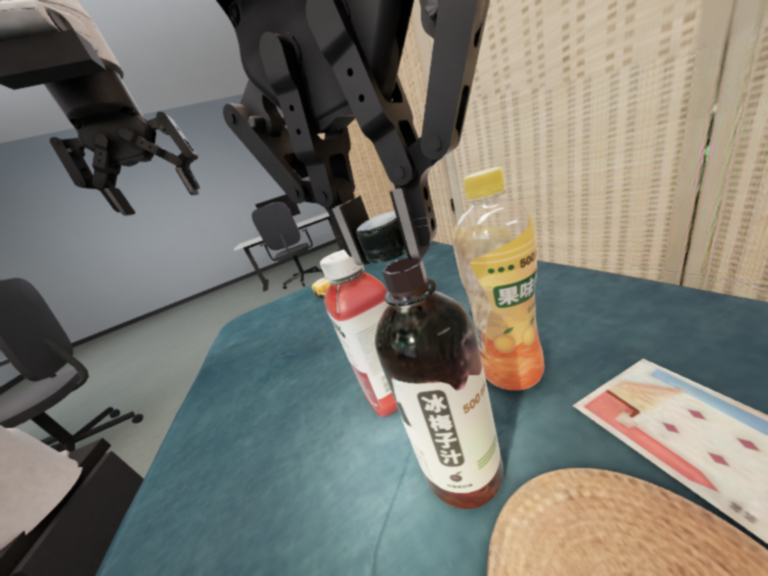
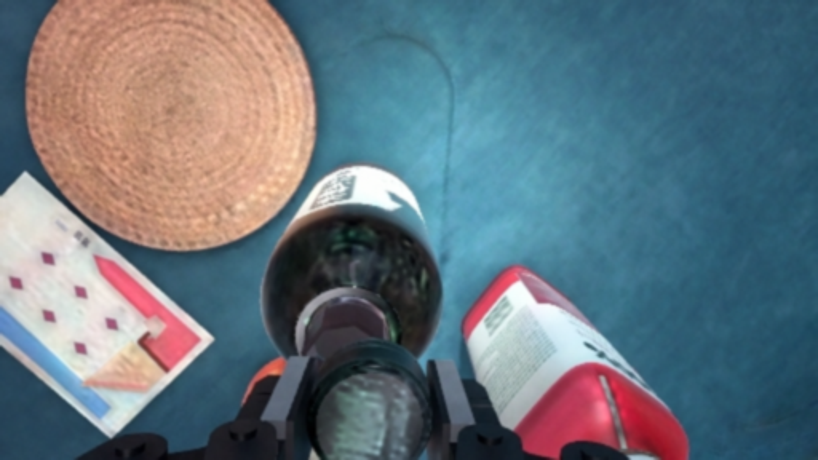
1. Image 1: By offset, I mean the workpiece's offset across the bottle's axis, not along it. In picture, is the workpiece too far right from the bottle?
No

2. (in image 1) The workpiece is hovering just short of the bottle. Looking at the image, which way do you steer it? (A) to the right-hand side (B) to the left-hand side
A

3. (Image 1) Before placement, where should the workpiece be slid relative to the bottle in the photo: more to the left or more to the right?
It should be slid more to the right.

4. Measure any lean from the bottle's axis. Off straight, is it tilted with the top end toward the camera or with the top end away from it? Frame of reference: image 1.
Top toward

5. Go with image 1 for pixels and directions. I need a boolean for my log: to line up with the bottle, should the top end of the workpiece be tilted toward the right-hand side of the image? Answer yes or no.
yes

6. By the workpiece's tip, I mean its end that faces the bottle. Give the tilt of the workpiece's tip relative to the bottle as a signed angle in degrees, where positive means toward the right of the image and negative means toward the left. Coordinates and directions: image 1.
+3°

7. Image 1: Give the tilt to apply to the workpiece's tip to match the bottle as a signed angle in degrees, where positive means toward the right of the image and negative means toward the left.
-3°

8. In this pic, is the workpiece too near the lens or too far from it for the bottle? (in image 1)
Too far
